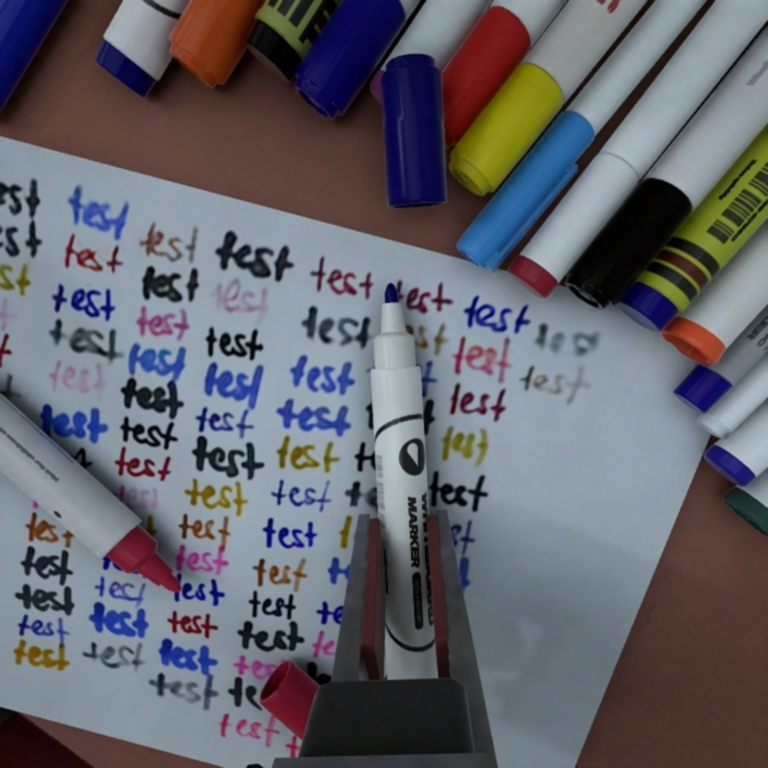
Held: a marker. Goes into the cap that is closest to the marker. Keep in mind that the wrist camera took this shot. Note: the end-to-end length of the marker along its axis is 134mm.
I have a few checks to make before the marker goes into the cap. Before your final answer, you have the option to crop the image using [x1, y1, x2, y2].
[270, 170, 540, 440]
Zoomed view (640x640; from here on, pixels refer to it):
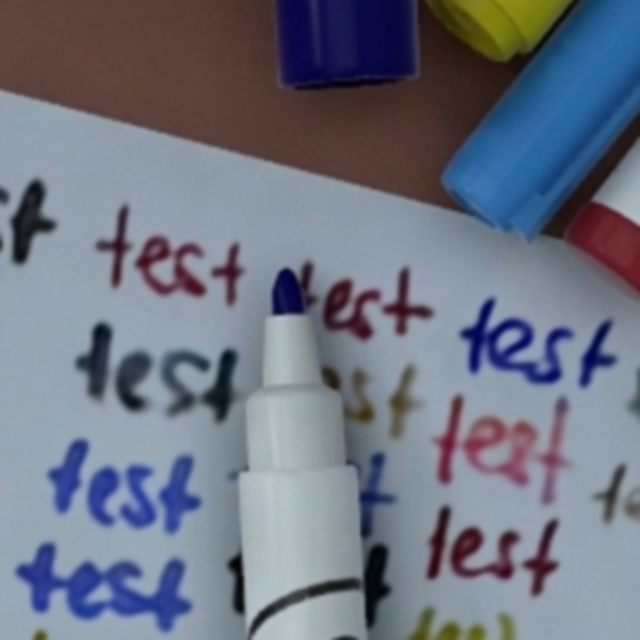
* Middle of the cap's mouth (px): [348, 83]
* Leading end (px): [285, 266]
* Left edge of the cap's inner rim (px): [290, 87]
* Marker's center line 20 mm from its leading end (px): [294, 417]
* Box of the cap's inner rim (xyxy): [291, 77, 406, 89]
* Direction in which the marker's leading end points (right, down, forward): [-0.06, -1.00, -0.03]
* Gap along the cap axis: 21.3 mm
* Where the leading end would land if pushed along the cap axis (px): [275, 96]
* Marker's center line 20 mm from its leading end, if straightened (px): [295, 414]
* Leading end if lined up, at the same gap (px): [357, 269]

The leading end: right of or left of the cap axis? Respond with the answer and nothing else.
Left

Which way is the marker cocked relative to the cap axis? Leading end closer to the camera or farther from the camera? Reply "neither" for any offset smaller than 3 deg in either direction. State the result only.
Farther

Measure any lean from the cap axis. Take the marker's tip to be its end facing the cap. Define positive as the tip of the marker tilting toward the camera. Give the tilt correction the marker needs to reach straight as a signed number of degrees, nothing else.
14

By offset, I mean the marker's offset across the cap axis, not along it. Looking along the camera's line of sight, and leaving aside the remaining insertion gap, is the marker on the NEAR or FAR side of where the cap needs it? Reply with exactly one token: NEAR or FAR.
FAR

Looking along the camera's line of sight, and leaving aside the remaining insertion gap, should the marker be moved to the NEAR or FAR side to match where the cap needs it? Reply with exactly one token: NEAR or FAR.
NEAR
